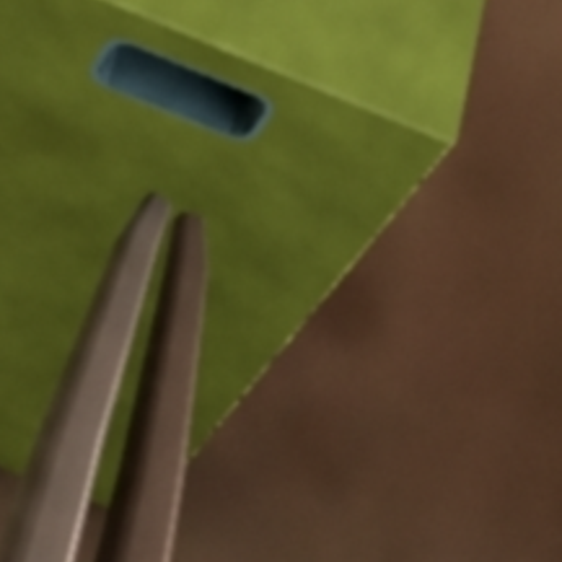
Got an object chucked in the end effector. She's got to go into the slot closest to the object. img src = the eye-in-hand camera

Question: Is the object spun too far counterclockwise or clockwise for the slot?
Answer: Clockwise

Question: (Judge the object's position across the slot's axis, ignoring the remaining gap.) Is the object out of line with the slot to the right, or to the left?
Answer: right

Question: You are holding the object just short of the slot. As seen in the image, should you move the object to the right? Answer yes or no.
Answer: No

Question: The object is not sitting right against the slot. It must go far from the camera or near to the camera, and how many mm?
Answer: Near to the camera, by 8 mm.

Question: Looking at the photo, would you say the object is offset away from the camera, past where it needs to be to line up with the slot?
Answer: Yes

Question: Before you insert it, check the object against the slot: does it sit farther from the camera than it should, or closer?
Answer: Farther

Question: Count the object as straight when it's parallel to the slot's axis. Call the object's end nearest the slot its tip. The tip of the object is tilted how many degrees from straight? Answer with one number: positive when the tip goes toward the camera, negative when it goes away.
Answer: +2°

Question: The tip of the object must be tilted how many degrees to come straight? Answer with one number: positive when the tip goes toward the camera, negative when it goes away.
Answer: -2°
